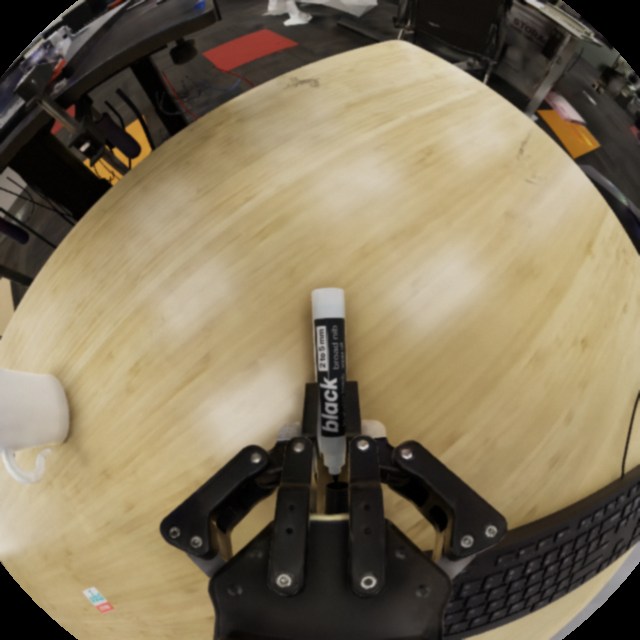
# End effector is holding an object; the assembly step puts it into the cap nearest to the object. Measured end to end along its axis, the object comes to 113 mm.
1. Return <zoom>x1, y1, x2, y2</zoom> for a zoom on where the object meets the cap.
<zoom>280, 430, 380, 530</zoom>
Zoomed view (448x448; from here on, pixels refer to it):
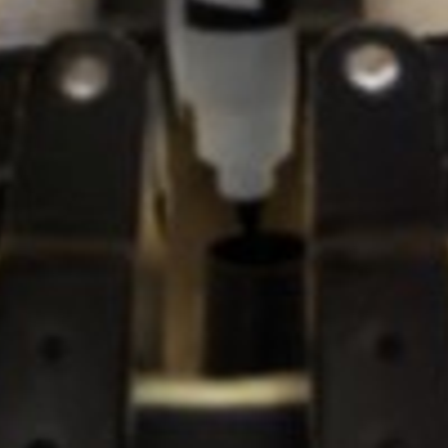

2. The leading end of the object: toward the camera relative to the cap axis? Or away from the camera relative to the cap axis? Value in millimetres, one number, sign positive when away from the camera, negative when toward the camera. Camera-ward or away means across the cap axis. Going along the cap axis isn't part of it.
1.6

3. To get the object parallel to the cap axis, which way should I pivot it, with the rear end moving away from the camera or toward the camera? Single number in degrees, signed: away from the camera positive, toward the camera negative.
5

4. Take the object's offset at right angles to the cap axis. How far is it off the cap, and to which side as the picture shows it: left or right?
1.5 mm to the left

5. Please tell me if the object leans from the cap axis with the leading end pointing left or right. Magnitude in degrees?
0°

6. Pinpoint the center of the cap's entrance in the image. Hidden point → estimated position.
(260, 249)

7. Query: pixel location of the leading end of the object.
(248, 235)

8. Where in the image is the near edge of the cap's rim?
(260, 269)

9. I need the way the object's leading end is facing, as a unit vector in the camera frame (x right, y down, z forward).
[0.04, 0.99, -0.11]

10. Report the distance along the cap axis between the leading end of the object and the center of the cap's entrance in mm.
1.5 mm

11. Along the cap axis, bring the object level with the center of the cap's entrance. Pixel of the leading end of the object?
(248, 245)
